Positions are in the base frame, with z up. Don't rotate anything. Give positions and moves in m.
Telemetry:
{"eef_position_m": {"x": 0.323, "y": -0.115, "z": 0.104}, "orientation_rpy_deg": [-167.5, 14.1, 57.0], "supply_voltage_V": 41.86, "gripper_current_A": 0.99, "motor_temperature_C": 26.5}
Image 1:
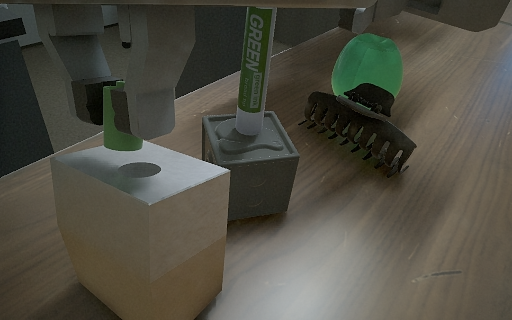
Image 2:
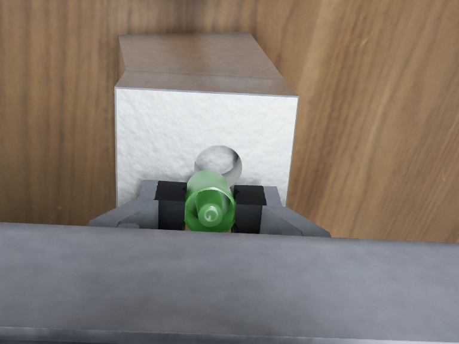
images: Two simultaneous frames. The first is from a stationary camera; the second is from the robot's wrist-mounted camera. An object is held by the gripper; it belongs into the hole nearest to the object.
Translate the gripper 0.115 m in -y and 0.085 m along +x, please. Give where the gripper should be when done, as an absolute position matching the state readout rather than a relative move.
{"x": 0.408, "y": -0.230, "z": 0.104}
